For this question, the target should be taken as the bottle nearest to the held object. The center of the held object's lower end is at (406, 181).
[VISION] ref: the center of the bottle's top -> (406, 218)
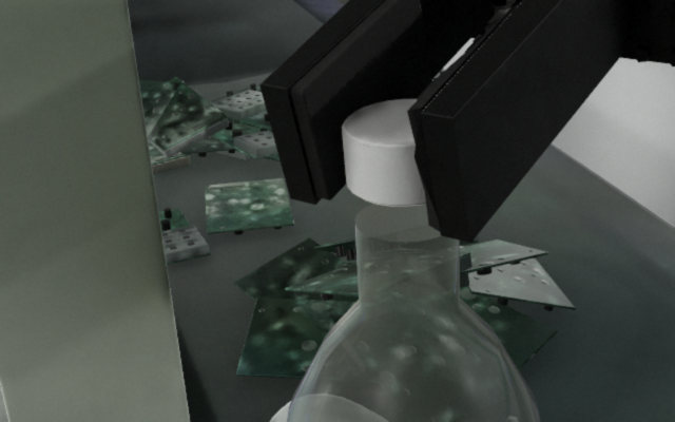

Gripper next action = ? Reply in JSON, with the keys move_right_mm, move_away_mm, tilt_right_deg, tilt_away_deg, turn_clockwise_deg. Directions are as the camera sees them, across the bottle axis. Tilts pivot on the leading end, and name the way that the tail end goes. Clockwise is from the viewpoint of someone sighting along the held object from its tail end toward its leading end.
{"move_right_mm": -0.1, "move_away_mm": -0.1, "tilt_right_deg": 2, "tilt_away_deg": 2, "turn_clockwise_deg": 0}
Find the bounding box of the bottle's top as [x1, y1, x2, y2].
[354, 197, 459, 242]
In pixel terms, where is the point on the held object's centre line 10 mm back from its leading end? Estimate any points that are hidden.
(403, 137)
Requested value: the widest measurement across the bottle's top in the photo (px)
105
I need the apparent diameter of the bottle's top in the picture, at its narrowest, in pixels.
44
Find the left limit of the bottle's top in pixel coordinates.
(354, 220)
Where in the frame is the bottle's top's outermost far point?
(406, 197)
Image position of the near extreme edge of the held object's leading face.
(407, 208)
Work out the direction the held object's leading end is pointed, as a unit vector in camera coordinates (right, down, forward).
[0.08, 0.89, 0.44]
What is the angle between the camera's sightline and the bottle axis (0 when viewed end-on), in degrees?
64.8
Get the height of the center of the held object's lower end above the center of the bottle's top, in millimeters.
8.4
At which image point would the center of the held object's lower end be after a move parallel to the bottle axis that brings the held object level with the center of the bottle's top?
(407, 218)
